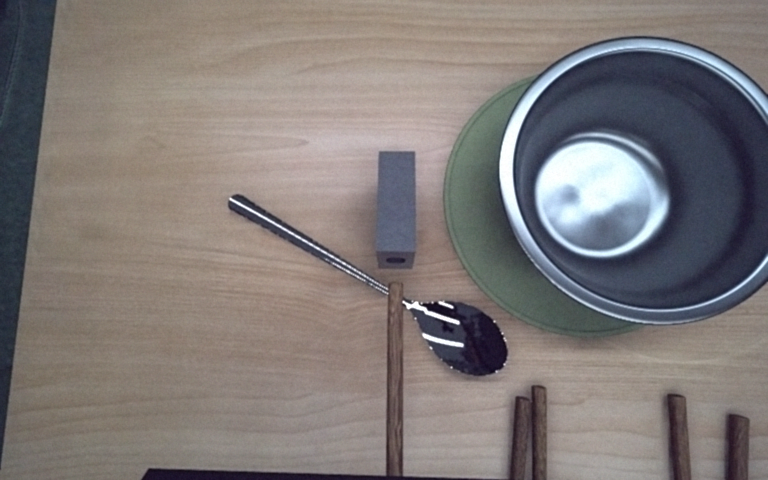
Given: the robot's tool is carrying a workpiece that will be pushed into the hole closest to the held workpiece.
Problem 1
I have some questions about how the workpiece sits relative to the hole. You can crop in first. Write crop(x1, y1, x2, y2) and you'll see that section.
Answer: crop(340, 230, 440, 330)
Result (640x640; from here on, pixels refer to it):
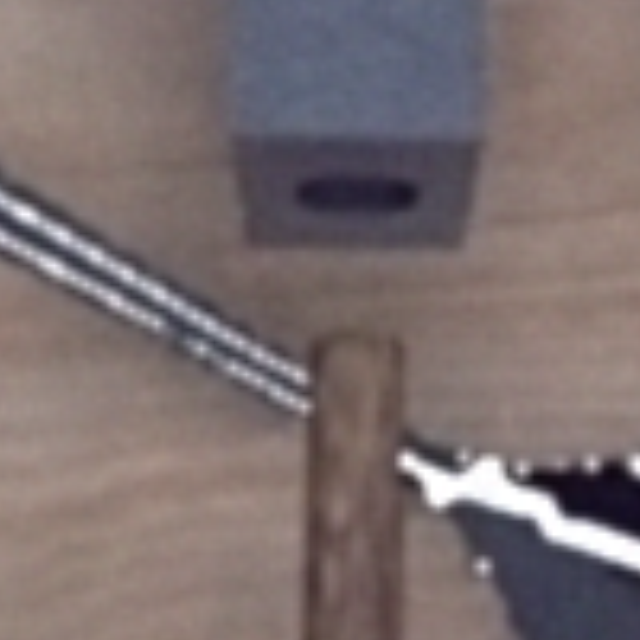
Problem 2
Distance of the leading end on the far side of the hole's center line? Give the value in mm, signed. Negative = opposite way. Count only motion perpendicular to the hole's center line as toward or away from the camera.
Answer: +3.3
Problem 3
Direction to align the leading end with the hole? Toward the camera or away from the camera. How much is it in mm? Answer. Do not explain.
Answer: toward, 3.3 mm
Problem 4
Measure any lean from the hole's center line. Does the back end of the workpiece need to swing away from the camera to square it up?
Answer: Yes
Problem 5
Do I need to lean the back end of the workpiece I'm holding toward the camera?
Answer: No.
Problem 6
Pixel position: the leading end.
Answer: [355, 343]
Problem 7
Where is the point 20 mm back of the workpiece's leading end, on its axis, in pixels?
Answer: [354, 609]
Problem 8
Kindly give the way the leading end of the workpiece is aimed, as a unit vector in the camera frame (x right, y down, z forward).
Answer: [0.02, -0.89, 0.45]
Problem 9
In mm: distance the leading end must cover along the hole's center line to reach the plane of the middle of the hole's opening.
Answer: 10.5 mm
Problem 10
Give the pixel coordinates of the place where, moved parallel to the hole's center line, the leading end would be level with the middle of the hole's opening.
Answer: [357, 208]
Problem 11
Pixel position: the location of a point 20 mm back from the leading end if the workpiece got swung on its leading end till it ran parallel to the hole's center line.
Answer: [352, 615]
